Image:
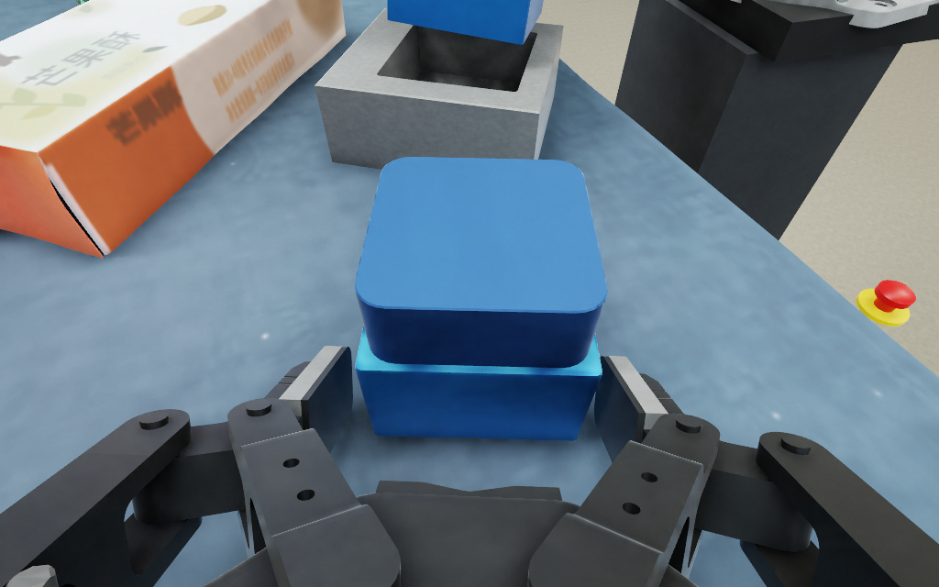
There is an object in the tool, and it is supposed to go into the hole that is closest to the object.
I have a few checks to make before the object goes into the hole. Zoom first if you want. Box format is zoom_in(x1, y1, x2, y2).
zoom_in(320, 0, 640, 320)
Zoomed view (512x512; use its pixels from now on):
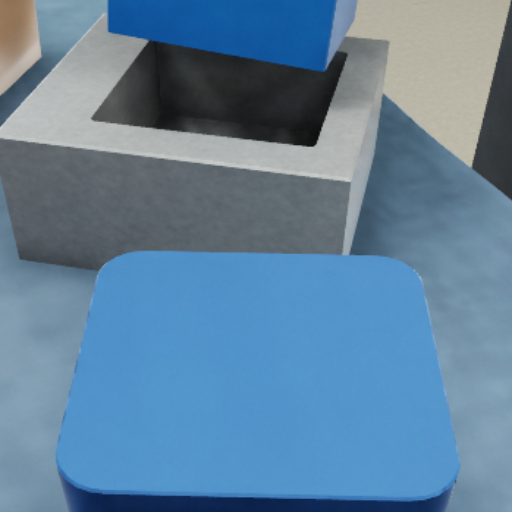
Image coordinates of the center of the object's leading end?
[239, 25]
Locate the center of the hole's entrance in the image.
[226, 84]
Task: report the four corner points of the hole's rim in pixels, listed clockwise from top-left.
[155, 32], [348, 52], [315, 147], [87, 120]
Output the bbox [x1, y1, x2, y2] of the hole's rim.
[87, 32, 348, 147]
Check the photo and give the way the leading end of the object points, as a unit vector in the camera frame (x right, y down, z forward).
[-0.10, 0.73, 0.67]
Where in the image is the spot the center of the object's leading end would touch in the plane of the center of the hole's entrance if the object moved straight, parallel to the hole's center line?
[239, 55]
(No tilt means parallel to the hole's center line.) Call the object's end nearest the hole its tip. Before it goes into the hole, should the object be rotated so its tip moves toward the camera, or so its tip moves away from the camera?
It should be rotated so its tip moves away from the camera.
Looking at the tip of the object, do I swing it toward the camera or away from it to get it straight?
Away
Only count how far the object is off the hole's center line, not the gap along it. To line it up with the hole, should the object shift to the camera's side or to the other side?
the camera's side
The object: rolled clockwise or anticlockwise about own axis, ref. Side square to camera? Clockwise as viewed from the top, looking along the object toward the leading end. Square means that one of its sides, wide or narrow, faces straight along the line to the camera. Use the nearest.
clockwise
